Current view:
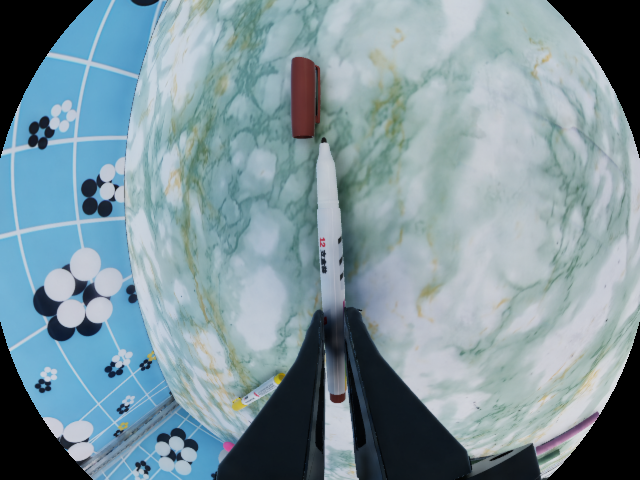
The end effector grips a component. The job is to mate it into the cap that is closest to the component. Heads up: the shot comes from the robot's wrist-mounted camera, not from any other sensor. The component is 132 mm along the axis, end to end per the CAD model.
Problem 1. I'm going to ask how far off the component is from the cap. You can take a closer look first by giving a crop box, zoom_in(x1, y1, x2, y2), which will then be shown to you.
zoom_in(270, 100, 380, 210)
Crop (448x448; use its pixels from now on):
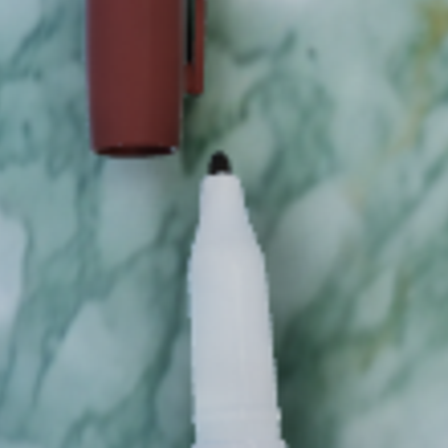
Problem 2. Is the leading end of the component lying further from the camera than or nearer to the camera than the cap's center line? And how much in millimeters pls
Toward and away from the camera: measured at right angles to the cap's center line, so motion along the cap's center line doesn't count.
Hard to tell from this view: somewhere between 15.0 mm nearer and 1.0 mm nearer. I'd look again from closer, or from another side.
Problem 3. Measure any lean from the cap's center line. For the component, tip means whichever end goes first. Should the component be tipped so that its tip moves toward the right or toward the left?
Its tip should move toward the right.
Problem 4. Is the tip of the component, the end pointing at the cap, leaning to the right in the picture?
No
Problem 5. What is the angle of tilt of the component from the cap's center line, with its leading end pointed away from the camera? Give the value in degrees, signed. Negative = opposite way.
14
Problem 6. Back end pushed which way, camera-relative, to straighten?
Away from the camera.
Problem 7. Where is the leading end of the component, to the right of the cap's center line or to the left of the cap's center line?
right
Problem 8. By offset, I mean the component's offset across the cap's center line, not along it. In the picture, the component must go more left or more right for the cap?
More left
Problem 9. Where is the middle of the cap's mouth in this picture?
(135, 151)
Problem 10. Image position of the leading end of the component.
(218, 152)
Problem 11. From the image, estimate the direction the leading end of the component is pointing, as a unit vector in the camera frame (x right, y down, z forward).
[-0.06, -1.00, -0.06]
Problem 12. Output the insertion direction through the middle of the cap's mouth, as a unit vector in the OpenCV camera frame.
[-0.01, -0.96, -0.30]
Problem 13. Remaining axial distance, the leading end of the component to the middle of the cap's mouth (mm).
1.1 mm
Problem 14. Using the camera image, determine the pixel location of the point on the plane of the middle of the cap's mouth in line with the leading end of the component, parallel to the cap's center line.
(218, 142)
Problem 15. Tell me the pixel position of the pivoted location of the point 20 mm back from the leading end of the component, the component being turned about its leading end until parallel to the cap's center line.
(219, 329)
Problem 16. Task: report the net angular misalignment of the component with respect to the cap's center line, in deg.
14
